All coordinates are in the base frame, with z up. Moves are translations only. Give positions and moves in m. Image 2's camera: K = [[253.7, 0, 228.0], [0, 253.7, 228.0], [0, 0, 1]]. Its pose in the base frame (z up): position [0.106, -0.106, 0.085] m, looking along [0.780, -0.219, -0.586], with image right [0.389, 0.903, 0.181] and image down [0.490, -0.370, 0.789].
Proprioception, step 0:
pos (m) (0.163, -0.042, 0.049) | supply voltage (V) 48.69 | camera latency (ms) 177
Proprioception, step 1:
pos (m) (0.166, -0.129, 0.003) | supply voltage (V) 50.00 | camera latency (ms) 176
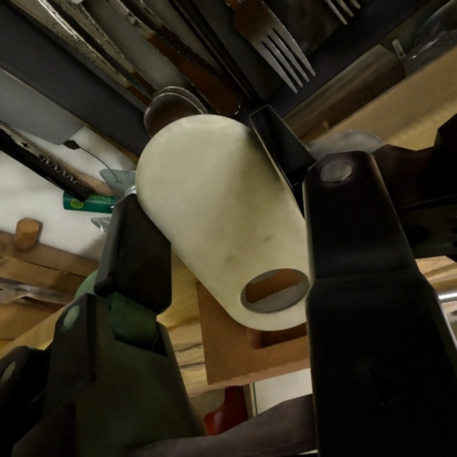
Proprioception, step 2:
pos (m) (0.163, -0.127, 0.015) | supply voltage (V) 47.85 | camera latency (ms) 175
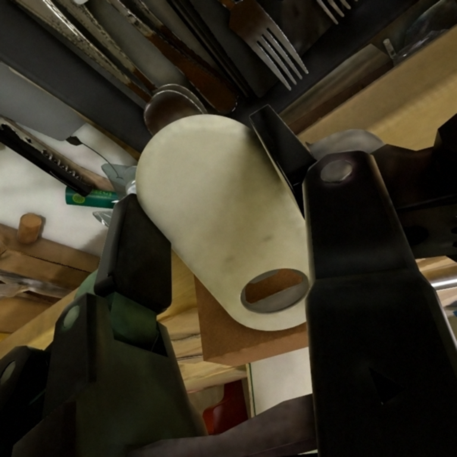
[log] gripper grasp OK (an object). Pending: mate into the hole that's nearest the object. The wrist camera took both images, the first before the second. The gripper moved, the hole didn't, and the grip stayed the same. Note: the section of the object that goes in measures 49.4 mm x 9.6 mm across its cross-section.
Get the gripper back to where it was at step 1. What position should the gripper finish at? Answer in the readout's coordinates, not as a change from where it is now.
(0.166, -0.129, 0.003)

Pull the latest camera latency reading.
175 ms

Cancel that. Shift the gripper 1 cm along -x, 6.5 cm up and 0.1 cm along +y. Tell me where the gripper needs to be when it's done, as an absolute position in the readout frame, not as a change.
(0.153, -0.126, 0.080)
